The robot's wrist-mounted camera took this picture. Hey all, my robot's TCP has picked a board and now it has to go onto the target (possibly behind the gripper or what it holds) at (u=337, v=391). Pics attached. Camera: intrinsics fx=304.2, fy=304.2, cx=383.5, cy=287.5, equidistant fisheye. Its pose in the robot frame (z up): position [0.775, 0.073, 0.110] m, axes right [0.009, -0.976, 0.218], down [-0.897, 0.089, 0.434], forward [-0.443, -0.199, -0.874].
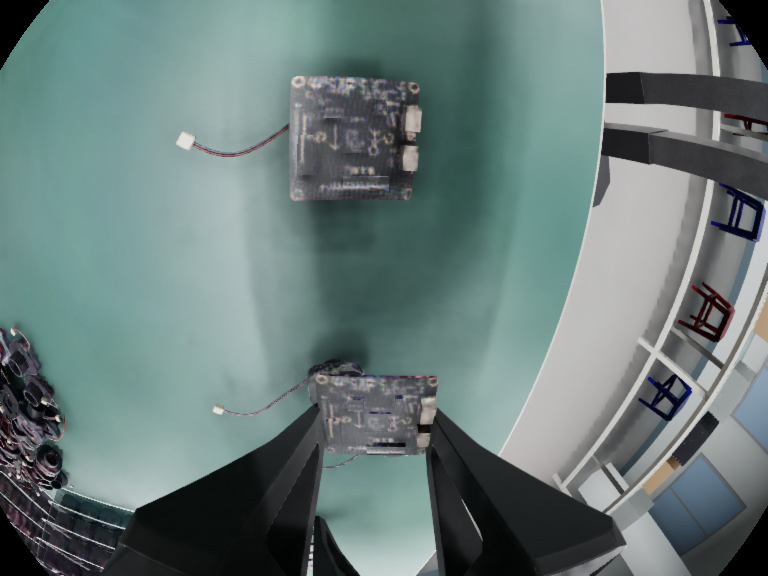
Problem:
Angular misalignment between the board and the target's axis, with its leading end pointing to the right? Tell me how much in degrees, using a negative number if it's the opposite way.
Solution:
11
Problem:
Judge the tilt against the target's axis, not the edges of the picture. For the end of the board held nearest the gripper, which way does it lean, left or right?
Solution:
left
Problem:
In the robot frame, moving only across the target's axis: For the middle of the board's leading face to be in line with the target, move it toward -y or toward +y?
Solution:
+y
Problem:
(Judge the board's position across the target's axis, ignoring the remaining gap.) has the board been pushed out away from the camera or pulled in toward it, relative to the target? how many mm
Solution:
pulled in toward the camera, 12 mm
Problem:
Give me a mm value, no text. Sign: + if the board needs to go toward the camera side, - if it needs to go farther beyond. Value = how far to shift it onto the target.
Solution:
-12
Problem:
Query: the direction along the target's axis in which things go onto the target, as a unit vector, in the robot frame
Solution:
[0.00, 0.00, -1.00]
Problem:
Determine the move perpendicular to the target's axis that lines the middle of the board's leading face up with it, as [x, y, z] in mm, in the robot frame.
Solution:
[-13.3, 11.5, 0.0]
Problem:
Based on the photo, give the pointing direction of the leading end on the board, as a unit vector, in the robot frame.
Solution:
[-0.10, -0.20, -0.97]
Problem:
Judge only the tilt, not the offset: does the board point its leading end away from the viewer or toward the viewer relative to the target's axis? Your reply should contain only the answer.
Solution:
Away
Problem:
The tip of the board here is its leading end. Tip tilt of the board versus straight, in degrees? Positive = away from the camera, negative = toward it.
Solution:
+7°
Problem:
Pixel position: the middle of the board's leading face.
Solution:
(375, 417)
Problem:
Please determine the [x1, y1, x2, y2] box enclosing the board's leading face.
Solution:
[315, 371, 437, 450]
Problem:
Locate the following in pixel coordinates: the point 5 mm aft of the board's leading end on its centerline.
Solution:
(375, 427)
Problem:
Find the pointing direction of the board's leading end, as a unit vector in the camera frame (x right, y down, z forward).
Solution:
[-0.01, -0.35, 0.94]
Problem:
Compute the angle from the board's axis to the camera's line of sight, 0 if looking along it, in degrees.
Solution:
45
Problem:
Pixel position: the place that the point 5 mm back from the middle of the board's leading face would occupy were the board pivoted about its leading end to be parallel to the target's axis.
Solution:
(378, 428)
